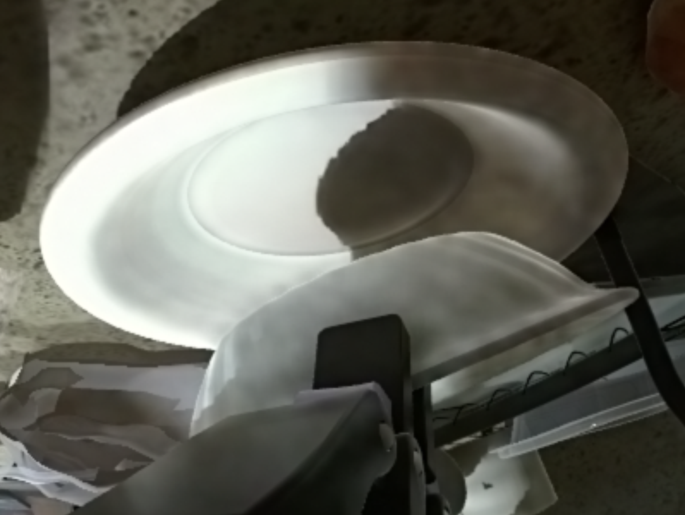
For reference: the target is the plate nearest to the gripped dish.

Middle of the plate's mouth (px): [345, 263]
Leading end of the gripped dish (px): [359, 297]
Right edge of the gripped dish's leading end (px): [490, 245]
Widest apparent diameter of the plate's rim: 521 px
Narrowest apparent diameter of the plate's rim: 238 px
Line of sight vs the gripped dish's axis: 77.3°
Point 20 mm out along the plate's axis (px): [354, 311]
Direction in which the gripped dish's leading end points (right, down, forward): [-0.39, -0.85, 0.36]
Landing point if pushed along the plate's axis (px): [352, 258]

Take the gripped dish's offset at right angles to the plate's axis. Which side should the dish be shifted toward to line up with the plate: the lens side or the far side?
the far side

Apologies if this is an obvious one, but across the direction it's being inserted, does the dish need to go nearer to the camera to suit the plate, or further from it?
further

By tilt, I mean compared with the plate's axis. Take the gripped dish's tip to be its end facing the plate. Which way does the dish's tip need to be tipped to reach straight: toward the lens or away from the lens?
Away from the lens, by 7.8°.

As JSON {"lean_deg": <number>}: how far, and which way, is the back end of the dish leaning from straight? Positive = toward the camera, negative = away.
{"lean_deg": -7.8}

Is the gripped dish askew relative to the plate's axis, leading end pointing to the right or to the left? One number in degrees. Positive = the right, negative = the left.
-11.0

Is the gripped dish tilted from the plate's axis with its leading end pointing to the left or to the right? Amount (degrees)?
11.0° left

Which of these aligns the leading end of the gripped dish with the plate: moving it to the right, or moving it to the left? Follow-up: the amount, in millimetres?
2.9 mm left
